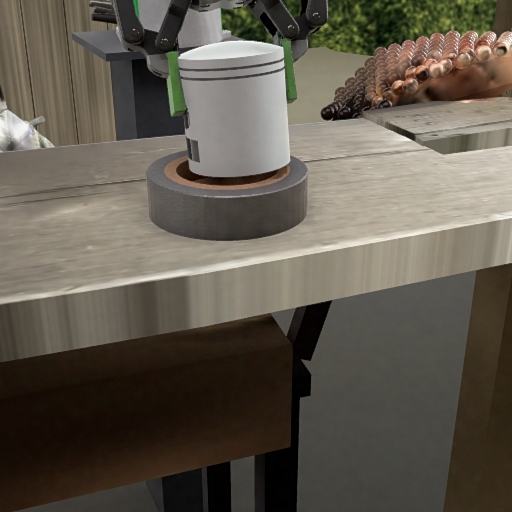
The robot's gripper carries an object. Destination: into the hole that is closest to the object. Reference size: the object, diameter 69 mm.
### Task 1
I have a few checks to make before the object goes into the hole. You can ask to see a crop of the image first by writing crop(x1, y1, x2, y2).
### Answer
crop(110, 30, 310, 230)
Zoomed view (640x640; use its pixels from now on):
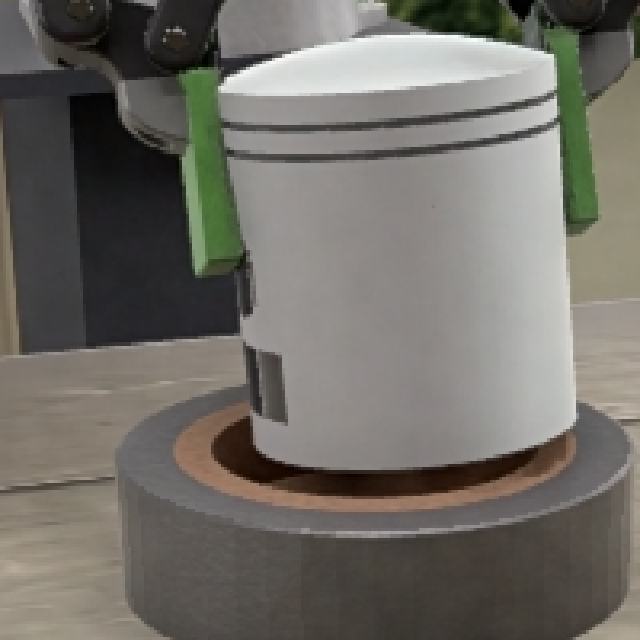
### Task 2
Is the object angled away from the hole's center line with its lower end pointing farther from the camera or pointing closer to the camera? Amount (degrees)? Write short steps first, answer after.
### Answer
If it were straight, the object would be seen about 72° from end-on
It's seen about 76° from end-on
Its rear end leans 76 - 72 = 4° farther from the camera, so its lower end points closer to the camera
Answer: closer, 4 degrees
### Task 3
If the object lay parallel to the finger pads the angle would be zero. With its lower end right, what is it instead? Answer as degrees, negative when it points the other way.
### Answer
0
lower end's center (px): [415, 426]
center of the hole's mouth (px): [375, 443]
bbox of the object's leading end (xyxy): [254, 387, 575, 470]
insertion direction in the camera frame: [0.00, 0.91, 0.42]
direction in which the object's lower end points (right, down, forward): [0.08, 0.93, 0.36]
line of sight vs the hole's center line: 72 degrees
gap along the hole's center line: 3.5 mm
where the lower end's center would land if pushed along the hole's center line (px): [415, 441]
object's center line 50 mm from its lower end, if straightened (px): [412, 191]
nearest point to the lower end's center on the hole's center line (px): [375, 428]
